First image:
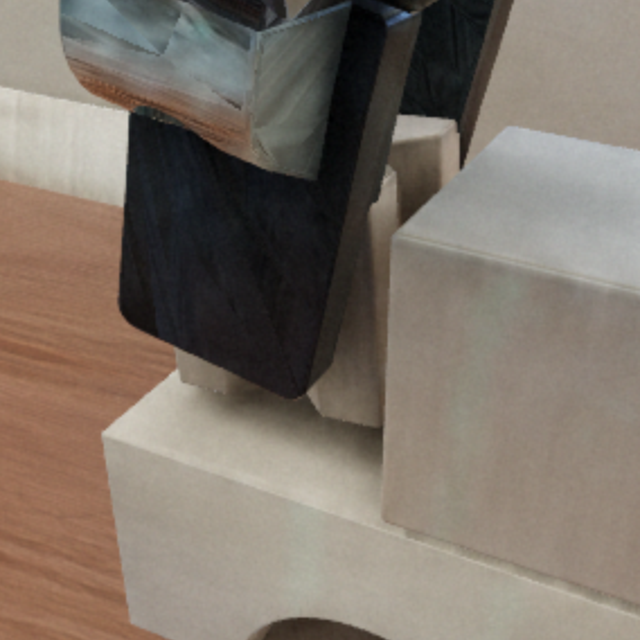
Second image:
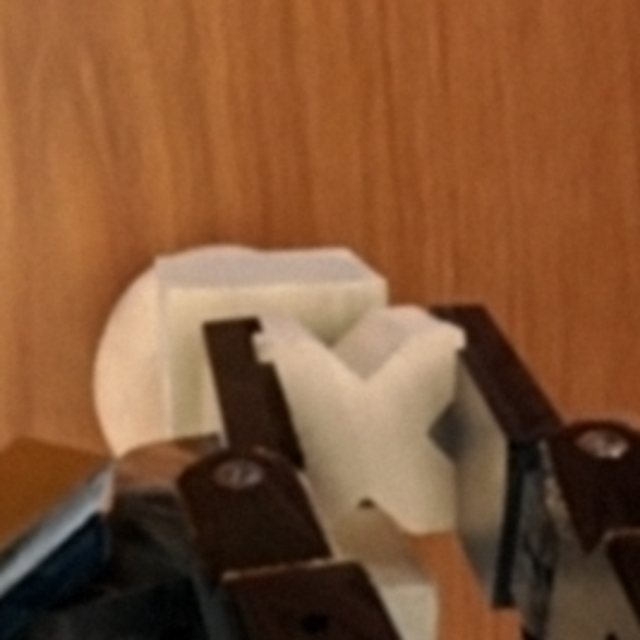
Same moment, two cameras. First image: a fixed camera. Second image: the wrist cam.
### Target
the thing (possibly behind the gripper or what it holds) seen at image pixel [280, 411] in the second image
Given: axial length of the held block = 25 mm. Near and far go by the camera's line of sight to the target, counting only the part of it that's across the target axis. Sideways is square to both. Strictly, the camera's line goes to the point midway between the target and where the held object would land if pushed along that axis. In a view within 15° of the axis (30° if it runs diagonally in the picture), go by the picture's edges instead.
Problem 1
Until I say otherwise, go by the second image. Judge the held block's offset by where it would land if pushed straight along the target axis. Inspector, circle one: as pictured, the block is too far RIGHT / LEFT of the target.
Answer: Right
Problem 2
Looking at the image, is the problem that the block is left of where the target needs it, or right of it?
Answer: It's right of it.
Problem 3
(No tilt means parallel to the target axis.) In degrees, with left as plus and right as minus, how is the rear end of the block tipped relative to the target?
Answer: -3°
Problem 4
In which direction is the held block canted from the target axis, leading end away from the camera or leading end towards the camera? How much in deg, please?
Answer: 4° away
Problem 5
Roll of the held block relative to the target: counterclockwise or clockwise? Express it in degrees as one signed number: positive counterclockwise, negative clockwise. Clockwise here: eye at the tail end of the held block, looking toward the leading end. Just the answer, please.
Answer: 0
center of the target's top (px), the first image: (314, 401)
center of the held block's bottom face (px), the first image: (327, 350)
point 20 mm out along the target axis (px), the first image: (314, 236)
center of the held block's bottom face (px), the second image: (330, 401)
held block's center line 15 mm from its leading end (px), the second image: (350, 423)
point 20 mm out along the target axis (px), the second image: (299, 457)
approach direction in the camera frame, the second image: [0.01, -0.09, 1.00]
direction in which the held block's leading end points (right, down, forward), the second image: [-0.01, 0.00, 1.00]
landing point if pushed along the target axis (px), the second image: (327, 397)
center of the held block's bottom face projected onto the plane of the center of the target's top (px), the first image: (327, 367)
